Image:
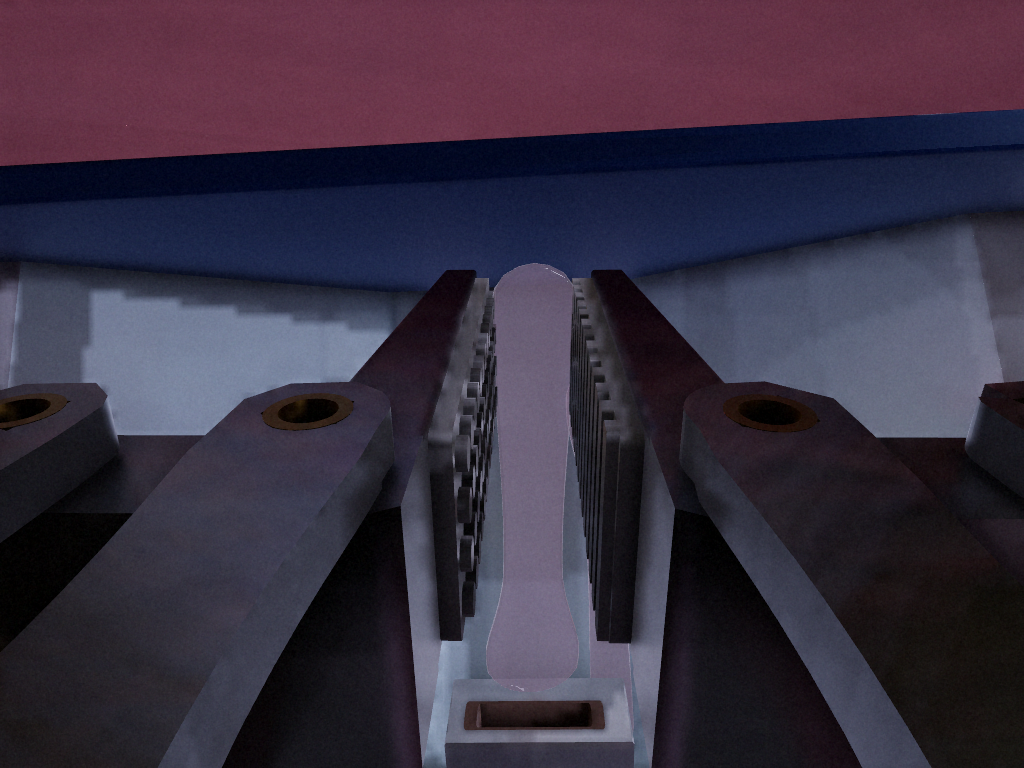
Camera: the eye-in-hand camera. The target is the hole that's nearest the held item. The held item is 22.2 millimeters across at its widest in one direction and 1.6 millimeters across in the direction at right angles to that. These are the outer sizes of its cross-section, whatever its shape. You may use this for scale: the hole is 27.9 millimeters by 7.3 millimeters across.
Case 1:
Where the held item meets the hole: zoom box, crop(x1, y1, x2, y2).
crop(280, 248, 800, 768)
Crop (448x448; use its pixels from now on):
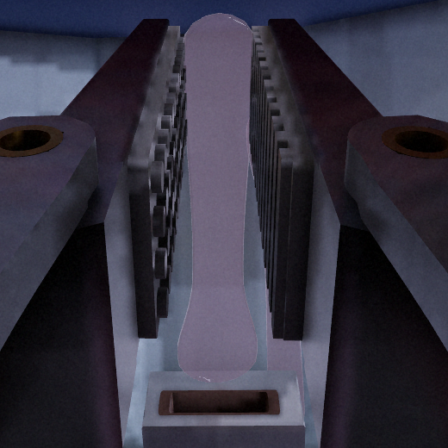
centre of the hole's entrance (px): (218, 402)
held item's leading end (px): (217, 380)
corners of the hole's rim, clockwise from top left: (170, 392), (267, 391), (269, 412), (168, 413)
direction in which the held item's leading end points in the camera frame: [0.02, 0.77, 0.63]
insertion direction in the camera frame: [0.04, 0.94, 0.34]
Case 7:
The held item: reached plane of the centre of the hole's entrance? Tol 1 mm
yes
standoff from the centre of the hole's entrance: 0.6 mm
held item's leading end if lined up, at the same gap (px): (218, 400)
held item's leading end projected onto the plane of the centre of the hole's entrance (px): (217, 382)
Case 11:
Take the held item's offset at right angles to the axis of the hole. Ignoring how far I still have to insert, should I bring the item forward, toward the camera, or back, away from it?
I should bring it forward.
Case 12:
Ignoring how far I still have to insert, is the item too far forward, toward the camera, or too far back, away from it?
It's too far back.
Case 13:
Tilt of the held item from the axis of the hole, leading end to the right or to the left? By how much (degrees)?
left, 1°
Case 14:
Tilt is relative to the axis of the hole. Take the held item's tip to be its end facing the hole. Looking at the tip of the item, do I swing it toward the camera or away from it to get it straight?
Toward
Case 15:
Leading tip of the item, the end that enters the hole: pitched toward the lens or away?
Away
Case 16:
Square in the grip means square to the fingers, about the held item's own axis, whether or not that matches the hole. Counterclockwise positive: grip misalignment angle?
+4°
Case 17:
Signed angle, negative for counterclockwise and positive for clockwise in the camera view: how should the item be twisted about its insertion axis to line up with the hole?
4°
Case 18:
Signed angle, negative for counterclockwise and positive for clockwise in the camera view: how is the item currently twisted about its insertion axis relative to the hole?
-4°
